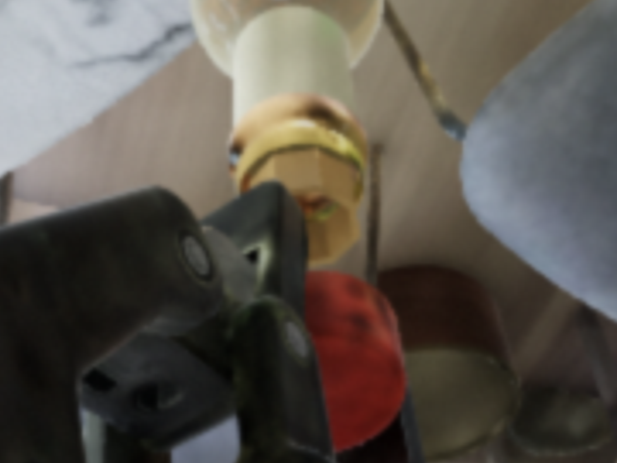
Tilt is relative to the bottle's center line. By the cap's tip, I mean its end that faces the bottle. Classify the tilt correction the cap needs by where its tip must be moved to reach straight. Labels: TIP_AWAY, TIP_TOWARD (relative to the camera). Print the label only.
TIP_TOWARD
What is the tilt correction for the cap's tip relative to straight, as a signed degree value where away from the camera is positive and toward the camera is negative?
-9°
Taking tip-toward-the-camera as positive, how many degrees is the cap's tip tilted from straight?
-9 degrees
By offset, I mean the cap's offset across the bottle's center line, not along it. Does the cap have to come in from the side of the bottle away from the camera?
No
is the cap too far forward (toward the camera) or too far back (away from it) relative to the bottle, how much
too far forward, 2 mm
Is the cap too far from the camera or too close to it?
Too close to the camera, by 2 mm.
